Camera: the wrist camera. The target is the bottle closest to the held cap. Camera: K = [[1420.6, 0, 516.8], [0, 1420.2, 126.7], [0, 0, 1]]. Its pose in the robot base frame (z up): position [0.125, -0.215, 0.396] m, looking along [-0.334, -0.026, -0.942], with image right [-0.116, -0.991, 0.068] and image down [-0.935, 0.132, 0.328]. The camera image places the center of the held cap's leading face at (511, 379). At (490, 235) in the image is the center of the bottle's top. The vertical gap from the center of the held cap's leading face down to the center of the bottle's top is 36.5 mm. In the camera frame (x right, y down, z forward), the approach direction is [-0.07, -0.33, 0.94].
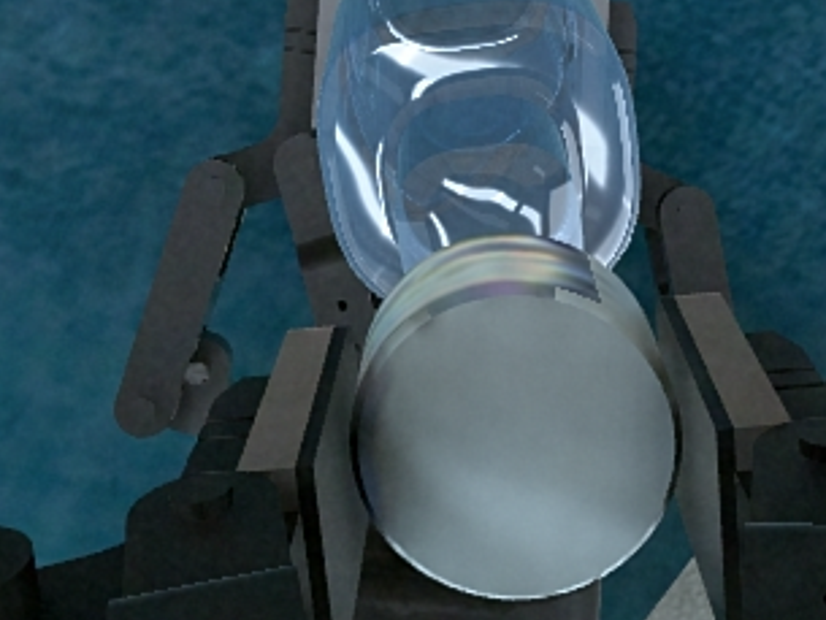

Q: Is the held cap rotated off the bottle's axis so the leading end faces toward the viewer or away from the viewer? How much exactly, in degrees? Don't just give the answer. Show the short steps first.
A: If it were straight, the held cap would be seen about 29° from end-on
It's seen about 23° from end-on
Its back end leans 29 - 23 = 6° toward the viewer, so its leading end points away from the viewer
Final answer: 6 degrees away
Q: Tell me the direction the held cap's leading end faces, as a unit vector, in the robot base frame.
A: [-0.11, -0.01, -0.99]
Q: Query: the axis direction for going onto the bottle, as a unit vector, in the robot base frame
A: [0.00, 0.00, -1.00]
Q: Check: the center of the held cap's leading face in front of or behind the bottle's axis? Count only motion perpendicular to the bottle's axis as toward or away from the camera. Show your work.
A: Leading end at (511, 379), bottle at (490, 235)
Gap along the axis ≈ 36.5 mm
Pushed straight on, it lands at (493, 246)
Its miss has a component of 11.7 px away from the viewer
Scale that way ≈ 6.71 px/mm
Offset = 11.7 / 6.71 = 1.7 mm
Final answer: behind
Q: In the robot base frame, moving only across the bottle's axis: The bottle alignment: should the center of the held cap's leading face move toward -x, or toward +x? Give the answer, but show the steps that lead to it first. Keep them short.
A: Move to the right ≈ -0.3 mm, along [-0.01, -1.00, 0.00]
Move away from the viewer ≈ -1.7 mm, along [-1.00, 0.01, 0.00]
x: -0.3 × -0.01 + -1.7 × -1.0 = 1.7 mm
Final answer: +x
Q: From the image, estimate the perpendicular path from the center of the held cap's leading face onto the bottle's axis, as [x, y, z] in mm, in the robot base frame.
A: [1.7, 0.3, 0.0]
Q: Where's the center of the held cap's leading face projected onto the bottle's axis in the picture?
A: (506, 365)
